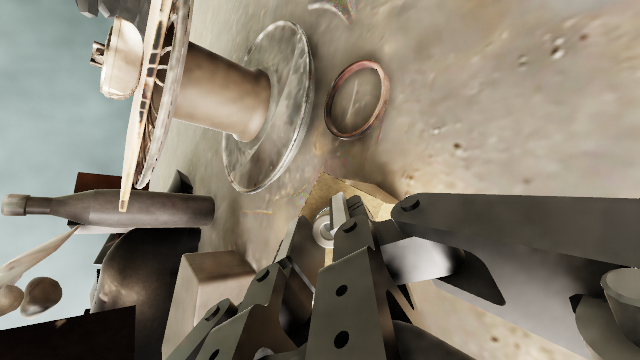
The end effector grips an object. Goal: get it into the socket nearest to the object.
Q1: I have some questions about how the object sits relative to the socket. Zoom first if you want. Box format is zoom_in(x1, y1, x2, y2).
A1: zoom_in(280, 160, 380, 260)
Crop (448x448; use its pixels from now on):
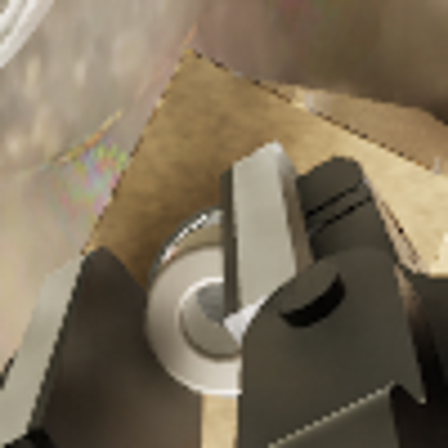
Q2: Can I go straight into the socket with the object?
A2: No. Tilt the object's rear end 6.0° right and 12.8° toward the top of the picture, pivoting on its leading end. Then guide it straight in.
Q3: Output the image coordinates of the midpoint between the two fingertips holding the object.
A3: [212, 304]
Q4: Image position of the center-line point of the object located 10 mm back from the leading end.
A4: [220, 318]
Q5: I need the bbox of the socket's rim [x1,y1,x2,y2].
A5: [153, 208, 333, 391]
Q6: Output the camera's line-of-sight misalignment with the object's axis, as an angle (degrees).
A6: 17.4
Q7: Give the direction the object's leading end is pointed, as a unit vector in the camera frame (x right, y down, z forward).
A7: [0.16, -0.09, 0.98]
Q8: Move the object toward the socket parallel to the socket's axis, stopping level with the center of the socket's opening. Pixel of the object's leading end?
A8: [230, 290]
